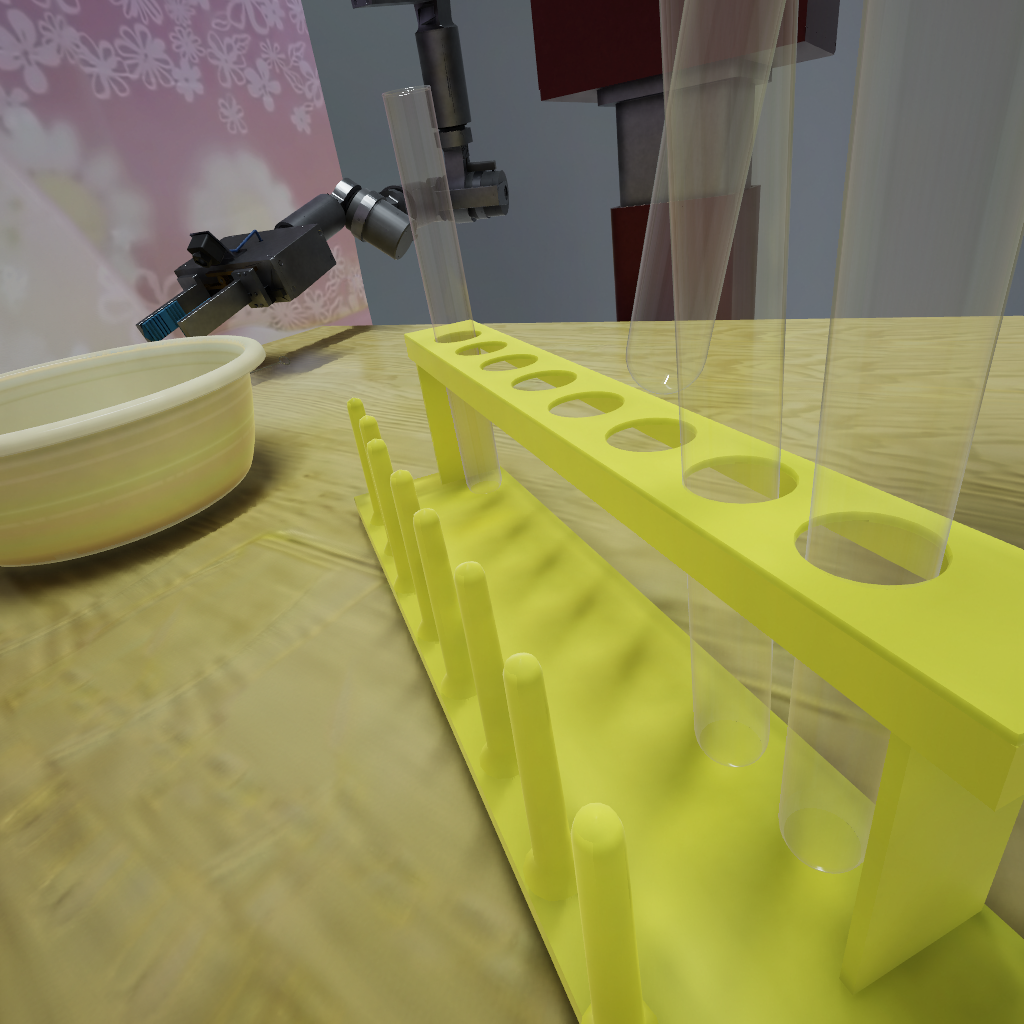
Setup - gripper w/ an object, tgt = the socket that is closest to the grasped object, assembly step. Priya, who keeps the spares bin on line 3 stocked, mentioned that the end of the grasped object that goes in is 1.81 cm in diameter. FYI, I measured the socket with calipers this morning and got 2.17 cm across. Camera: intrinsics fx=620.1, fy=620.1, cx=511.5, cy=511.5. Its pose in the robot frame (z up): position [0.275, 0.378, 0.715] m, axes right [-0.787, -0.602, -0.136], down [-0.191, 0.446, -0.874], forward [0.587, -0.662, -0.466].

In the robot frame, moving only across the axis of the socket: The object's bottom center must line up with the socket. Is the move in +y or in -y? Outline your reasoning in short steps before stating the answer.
Move right ≈ -2.1 mm, along [-0.89, -0.45, 0.00]
Move away from the camera ≈ -0.7 mm, along [0.45, -0.89, 0.00]
y: -2.1 × -0.45 + -0.7 × -0.89 = 1.6 mm
Answer: +y
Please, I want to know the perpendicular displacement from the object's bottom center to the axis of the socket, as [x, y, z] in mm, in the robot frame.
[1.6, 1.6, 0.0]
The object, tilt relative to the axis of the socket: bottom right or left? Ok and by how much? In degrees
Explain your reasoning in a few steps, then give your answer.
Bottom at [658, 393]
10 mm back along its center line: [666, 350]
If it were straight, that would be at [657, 351]
The difference has a component of 9.5 px right
At about 4.44 px/mm, that's 9.5 / 4.44 = 2.1 mm
Its rear end leans asin(2.1 / 10) = 12° that way, so its bottom points left
Answer: Left, 12°
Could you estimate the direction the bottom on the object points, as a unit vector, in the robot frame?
[0.14, 0.19, -0.97]
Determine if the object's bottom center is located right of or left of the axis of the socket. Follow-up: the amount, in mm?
Right, 2.1 mm
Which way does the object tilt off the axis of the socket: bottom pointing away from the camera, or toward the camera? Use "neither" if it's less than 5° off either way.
Toward
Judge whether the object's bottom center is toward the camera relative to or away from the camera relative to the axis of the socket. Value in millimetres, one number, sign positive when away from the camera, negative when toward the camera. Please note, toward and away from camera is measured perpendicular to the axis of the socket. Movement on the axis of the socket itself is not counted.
0.7
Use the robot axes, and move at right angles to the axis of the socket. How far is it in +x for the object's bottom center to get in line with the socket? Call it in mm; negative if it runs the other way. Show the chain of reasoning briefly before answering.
Move right ≈ -2.1 mm, along [-0.89, -0.45, 0.00]
Move away from the camera ≈ -0.7 mm, along [0.45, -0.89, 0.00]
x: -2.1 × -0.89 + -0.7 × 0.45 = 1.6 mm
Answer: 1.6
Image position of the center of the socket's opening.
[650, 433]
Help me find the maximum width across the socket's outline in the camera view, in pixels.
90 px
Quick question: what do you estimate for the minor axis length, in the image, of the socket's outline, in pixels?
33 px
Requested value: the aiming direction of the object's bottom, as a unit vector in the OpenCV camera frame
[-0.10, 0.91, 0.41]
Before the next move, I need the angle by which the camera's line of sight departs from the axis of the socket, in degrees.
68°
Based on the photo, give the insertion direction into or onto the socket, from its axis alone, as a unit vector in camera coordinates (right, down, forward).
[0.14, 0.87, 0.47]
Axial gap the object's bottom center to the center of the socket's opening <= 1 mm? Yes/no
No
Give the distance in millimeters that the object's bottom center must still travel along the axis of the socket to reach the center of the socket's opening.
10.0 mm
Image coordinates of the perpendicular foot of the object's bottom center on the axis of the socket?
[648, 394]
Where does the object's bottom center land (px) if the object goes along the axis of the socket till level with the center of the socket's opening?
[659, 432]
